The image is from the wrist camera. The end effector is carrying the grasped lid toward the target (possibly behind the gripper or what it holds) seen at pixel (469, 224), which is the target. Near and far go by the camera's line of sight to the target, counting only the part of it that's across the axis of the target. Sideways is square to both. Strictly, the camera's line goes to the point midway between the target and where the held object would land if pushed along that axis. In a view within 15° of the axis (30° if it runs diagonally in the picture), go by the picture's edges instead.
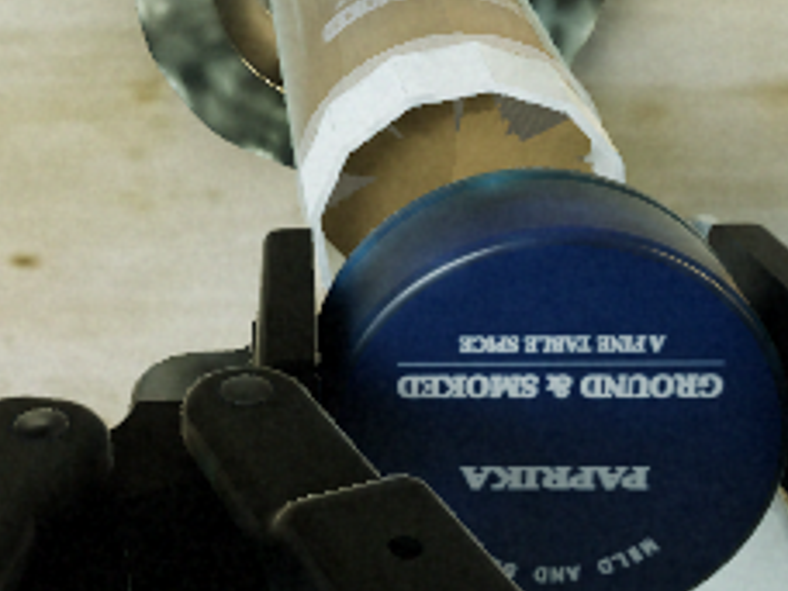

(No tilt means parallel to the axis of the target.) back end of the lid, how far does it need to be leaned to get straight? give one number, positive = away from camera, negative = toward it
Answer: +10°
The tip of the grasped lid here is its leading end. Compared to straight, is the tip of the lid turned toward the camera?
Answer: No
